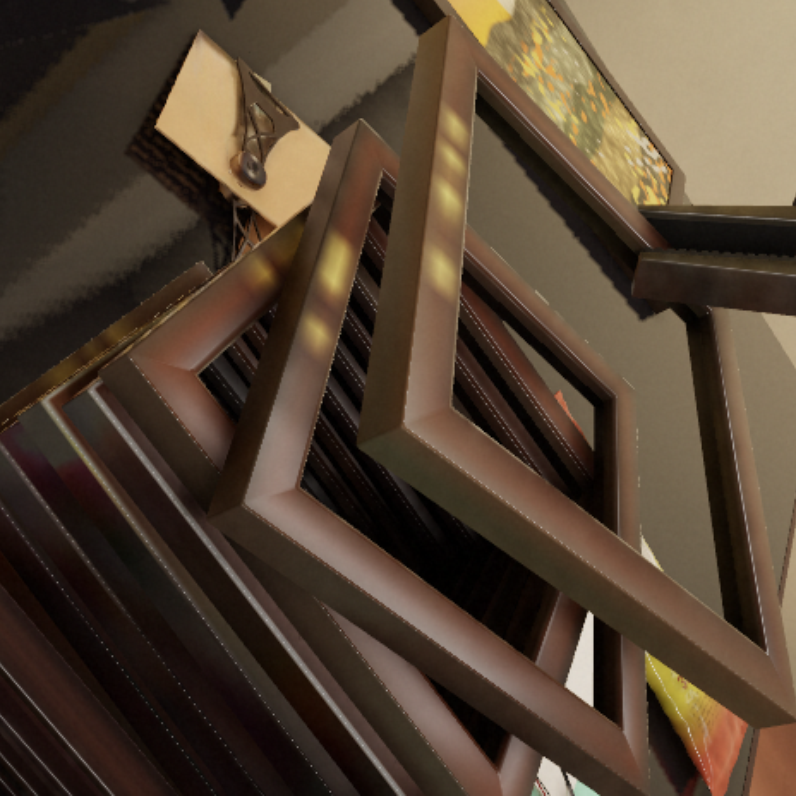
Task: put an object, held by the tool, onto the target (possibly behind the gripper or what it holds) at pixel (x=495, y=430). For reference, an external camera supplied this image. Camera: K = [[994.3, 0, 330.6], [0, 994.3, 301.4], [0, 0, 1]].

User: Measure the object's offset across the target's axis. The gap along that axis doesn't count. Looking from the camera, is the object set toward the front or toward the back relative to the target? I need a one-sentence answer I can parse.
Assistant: It is set toward the back.
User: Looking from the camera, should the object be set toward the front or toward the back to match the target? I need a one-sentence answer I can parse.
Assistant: It should be set toward the front.
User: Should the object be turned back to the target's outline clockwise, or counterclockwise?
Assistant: clockwise
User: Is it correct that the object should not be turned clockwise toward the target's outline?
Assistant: No
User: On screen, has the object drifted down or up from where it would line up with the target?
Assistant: Up
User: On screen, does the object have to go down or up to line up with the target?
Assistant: Down
